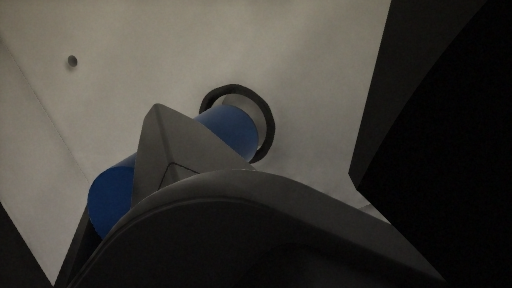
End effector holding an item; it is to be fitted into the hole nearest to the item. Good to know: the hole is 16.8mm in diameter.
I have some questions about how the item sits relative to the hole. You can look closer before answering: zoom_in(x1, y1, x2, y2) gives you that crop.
zoom_in(140, 30, 320, 210)
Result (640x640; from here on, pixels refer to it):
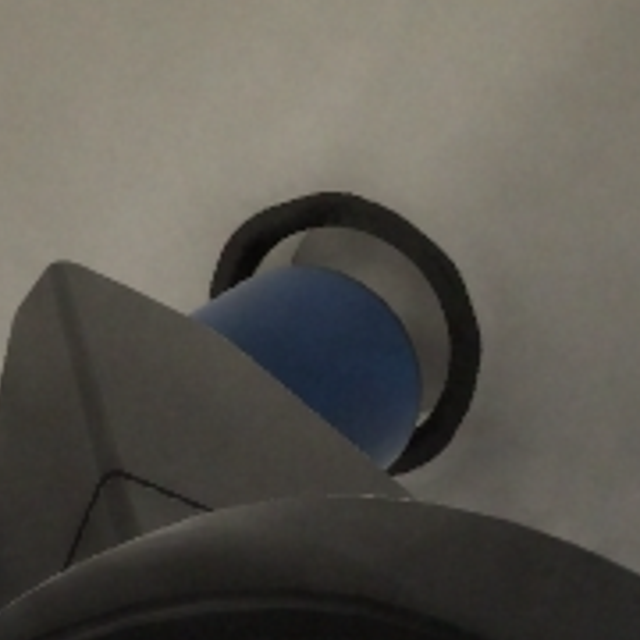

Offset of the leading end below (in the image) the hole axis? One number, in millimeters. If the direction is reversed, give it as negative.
-1.5

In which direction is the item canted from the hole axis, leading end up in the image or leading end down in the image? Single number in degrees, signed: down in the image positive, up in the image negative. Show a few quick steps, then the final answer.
Leading end at [311, 378]
10 mm back along its center line: [258, 418]
If it were straight, that would be at [244, 424]
The difference has a component of 7.9 px up in the image
At about 14.89 px/mm, that's 7.9 / 14.89 = 0.5 mm
Its tail end leans asin(0.5 / 10) = 3° that way, so its leading end points down in the image
Final answer: 3

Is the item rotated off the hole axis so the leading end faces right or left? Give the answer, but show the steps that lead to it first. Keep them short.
Leading end at [311, 378]
10 mm back along its center line: [258, 418]
If it were straight, that would be at [244, 424]
The difference has a component of 13.9 px right
At about 14.35 px/mm, that's 13.9 / 14.35 = 1.0 mm
Its tail end leans asin(1.0 / 10) = 6° that way, so its leading end points left
Final answer: Left
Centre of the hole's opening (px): [343, 338]
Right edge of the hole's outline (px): [451, 352]
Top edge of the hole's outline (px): [341, 226]
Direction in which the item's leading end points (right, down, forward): [0.29, -0.27, 0.92]
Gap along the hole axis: 13.0 mm
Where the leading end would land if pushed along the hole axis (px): [386, 325]
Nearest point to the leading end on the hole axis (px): [265, 392]
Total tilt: 6°
